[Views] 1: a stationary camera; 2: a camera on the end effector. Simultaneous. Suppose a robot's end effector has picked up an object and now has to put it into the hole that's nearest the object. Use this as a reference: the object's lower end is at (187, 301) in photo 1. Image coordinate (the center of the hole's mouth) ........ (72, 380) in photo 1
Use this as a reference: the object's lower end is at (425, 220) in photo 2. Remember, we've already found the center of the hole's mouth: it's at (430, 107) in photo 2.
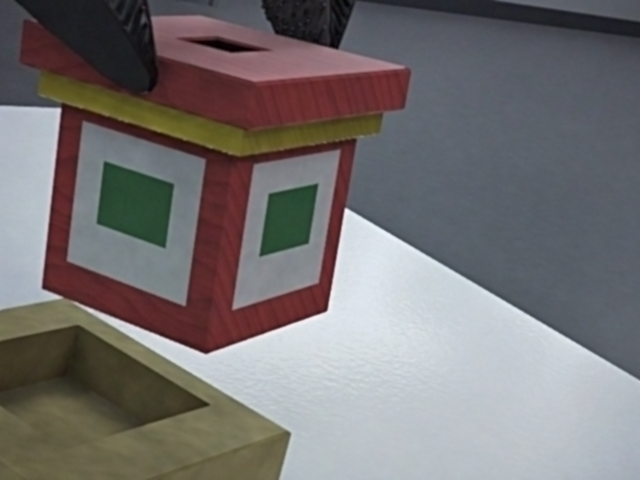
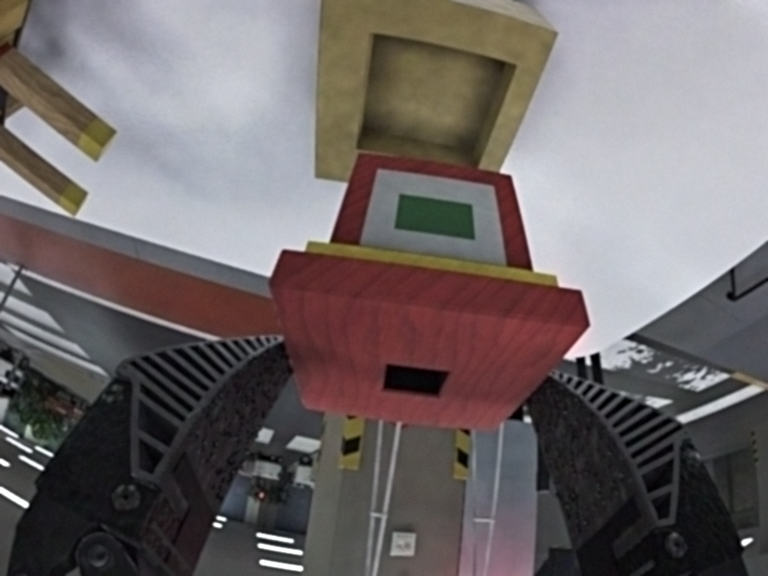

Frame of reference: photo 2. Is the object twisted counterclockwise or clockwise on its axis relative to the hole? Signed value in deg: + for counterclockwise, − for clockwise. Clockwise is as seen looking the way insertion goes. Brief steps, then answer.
Across its leading end, its midline runs from (356, 211) to (493, 230)
Matched to the hole, that would run from (356, 207) to (491, 234)
So it's rolled about 4° counterclockwise
Final answer: 4

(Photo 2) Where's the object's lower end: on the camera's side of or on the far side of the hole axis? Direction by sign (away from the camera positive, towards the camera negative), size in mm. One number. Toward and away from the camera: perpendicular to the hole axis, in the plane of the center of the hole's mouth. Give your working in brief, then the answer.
Photo 2: leading end at (425, 220), hole at (430, 107)
Photo 1: leading end at (187, 301), hole at (72, 380)
Let g be the gap along the axis, d the offset away from photo 2's camera, and s the offset to the right in photo 2
s ≈ 0.2 mm
In photo 2 it looks 43.1 mm out along the axis: 0.47 g + 0.88 d = 43.1
In photo 1 it looks 25.9 mm out along the axis: 0.9 g - 0.23 d + 0.37 s = 25.9
Solving: g = 36.3 mm, d = 29.6 mm
Final answer: 29.6

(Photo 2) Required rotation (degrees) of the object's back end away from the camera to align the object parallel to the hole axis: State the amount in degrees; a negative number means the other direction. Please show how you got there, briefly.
Leading end at (425, 220)
50 mm back along its center line: (418, 328)
If it were straight, that would be at (418, 336)
The difference has a component of 7.4 px towards the camera
At about 1.52 px/mm, that's 7.4 / 1.52 = 4.9 mm
Its back end leans asin(4.9 / 50) = 6° that way, so its leading end points away from the camera
Final answer: 6
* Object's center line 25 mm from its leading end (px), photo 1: (200, 209)
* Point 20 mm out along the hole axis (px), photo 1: (85, 315)
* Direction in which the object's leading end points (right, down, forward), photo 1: [-0.16, 0.95, 0.27]
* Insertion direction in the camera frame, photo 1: [-0.24, 0.92, 0.31]
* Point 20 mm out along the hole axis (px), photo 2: (429, 133)
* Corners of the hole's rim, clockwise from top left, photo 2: (369, 32), (517, 64), (476, 172), (355, 149)
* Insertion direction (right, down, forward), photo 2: [0.11, -0.82, 0.56]
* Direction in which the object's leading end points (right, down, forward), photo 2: [0.12, -0.77, 0.63]
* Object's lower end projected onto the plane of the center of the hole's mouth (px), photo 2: (428, 164)
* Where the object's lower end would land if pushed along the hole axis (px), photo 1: (159, 423)

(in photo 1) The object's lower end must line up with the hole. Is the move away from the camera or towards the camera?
Away

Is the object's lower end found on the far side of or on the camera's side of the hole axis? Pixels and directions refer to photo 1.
Camera's side

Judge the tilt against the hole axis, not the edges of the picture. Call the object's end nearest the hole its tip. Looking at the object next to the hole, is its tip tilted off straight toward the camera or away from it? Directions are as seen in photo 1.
Its tip is tilted off toward the camera.
